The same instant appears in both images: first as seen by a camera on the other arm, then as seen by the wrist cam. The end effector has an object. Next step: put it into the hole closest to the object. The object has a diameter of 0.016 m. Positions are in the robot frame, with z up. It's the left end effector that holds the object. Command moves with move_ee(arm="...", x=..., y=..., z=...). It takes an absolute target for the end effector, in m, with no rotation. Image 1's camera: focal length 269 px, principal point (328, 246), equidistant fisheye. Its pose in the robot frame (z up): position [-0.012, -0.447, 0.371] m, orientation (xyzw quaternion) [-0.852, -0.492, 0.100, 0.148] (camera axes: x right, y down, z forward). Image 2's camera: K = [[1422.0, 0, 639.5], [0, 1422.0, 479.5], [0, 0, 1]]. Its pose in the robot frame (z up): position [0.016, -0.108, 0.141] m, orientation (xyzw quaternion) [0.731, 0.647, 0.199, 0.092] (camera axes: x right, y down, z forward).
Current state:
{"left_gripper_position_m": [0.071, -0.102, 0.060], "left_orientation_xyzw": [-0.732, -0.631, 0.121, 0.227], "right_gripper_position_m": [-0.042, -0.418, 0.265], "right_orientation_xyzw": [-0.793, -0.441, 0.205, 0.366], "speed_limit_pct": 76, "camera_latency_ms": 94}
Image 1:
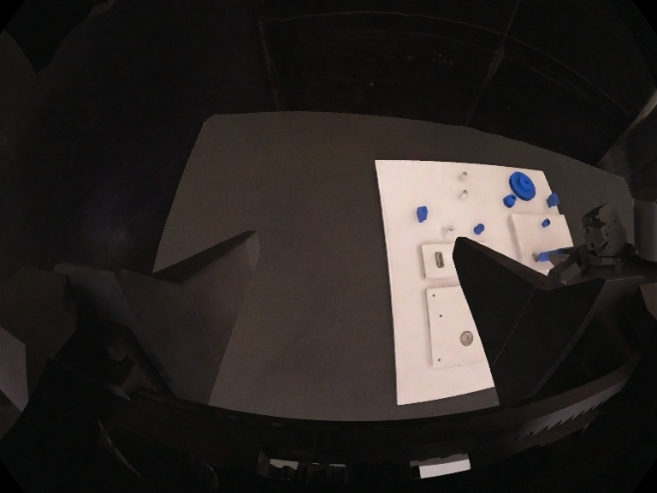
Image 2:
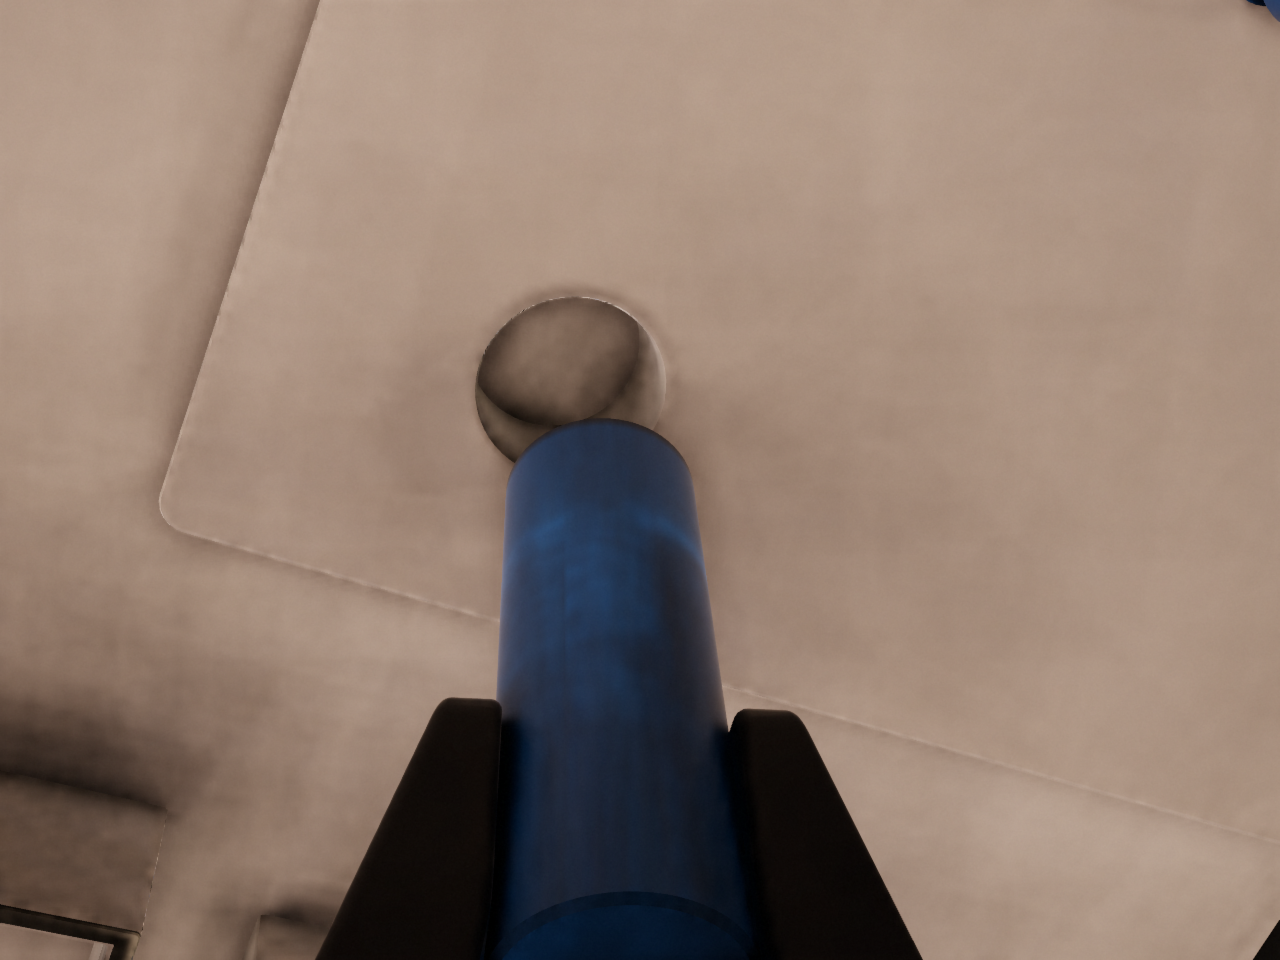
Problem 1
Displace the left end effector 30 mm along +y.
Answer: move_ee(arm="left", x=0.071, y=-0.072, z=0.060)

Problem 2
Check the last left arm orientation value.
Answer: [-0.732, -0.631, 0.121, 0.227]
